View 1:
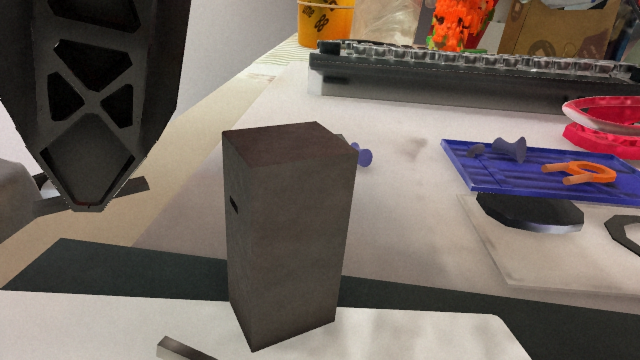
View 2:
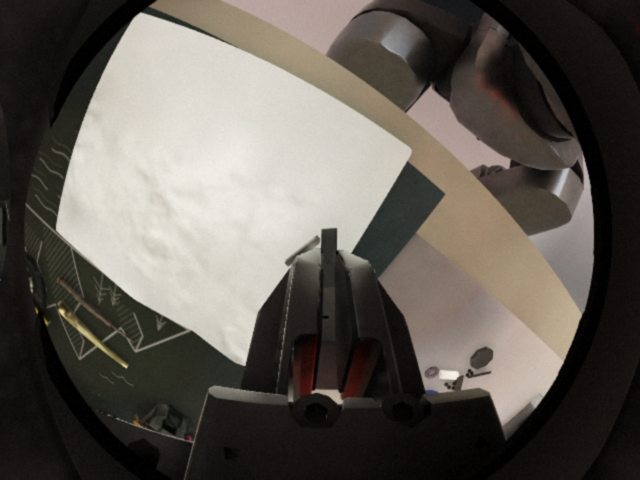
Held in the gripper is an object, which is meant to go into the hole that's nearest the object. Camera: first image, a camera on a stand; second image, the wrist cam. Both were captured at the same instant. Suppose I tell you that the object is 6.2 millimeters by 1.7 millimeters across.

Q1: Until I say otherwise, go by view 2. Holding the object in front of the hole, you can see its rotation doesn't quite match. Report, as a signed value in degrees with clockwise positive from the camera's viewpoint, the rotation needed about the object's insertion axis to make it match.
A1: +7 degrees
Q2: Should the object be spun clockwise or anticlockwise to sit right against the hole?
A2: clockwise
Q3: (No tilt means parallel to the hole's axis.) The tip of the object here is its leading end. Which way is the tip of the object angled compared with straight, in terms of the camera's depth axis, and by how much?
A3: Toward the camera, 5°
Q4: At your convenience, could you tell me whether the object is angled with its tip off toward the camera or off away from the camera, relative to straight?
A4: Toward
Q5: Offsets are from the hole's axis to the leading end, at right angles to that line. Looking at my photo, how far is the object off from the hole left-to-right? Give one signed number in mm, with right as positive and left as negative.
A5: +2.7 mm
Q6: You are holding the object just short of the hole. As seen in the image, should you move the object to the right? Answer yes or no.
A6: No
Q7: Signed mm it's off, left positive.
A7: -2.7 mm
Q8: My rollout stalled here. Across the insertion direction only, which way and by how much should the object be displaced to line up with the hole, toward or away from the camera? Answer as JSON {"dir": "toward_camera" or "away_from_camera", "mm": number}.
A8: {"dir": "away_from_camera", "mm": 9.4}
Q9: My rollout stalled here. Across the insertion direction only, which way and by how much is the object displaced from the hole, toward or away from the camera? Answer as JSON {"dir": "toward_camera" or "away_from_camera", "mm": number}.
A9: {"dir": "toward_camera", "mm": 9.4}
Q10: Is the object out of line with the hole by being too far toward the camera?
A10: Yes
